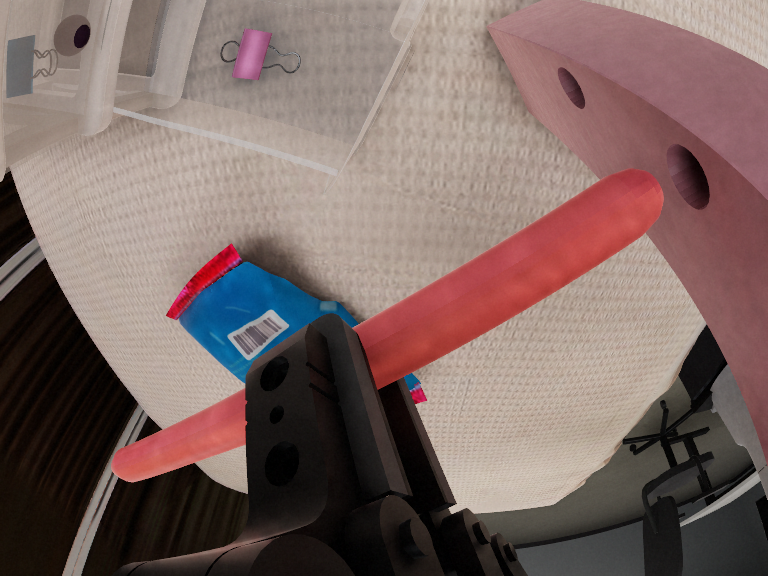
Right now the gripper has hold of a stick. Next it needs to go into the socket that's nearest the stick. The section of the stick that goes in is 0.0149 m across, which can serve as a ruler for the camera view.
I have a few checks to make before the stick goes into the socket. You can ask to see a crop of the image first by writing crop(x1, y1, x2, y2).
crop(410, 10, 750, 350)
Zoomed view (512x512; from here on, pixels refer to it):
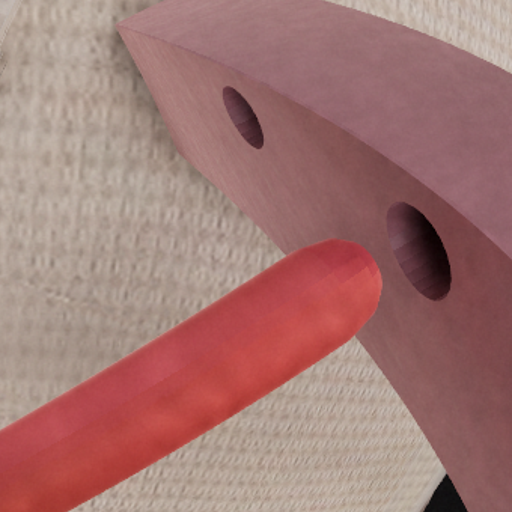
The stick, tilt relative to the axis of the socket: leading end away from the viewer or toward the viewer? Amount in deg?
11° away
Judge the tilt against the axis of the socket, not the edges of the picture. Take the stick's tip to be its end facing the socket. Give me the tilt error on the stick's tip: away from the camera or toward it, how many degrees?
Away from the camera, 11°
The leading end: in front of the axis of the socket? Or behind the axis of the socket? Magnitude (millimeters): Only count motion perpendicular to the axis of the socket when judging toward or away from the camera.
2.5 mm behind
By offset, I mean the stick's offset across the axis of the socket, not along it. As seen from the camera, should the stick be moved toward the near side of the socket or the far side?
near
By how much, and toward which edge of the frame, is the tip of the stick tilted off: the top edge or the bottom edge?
3° toward the top edge
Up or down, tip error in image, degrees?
Up 3°
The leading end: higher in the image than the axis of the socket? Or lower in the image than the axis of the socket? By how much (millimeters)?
1.7 mm higher
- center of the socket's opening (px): [417, 251]
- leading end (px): [361, 269]
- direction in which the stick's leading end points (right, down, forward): [0.85, -0.49, -0.20]
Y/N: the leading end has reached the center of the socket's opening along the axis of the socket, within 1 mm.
no
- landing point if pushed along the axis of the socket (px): [405, 245]
